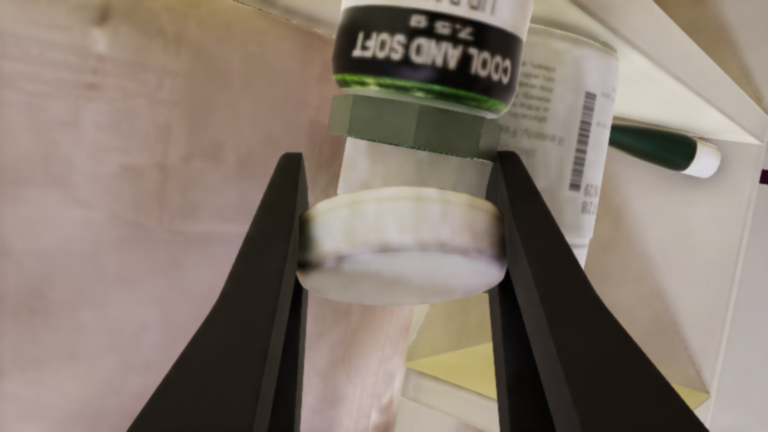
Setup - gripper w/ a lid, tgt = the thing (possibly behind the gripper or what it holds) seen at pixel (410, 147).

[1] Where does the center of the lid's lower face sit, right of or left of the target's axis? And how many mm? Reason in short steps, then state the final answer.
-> Leading end at [399, 225], target at [410, 147]
Gap along the axis ≈ 12.4 mm
Pushed straight on, it lands at [414, 147]
Its miss has a component of 3.2 px right
Scale that way ≈ 6.31 px/mm
Offset = 3.2 / 6.31 = 0.5 mm
So: right, 0.5 mm
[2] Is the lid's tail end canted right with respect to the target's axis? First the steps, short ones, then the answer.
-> Leading end at [399, 225]
10 mm back along its center line: [401, 287]
If it were straight, that would be at [388, 287]
The difference has a component of 12.4 px right
At about 6.43 px/mm, that's 12.4 / 6.43 = 1.9 mm
Its tail end leans asin(1.9 / 10) = 11° that way, so its leading end points left
So: yes
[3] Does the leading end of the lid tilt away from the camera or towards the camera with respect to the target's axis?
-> away
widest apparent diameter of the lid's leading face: 207 px
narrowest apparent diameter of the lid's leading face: 73 px
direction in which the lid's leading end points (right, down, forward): [-0.02, -0.93, 0.36]
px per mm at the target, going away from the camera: 0.1
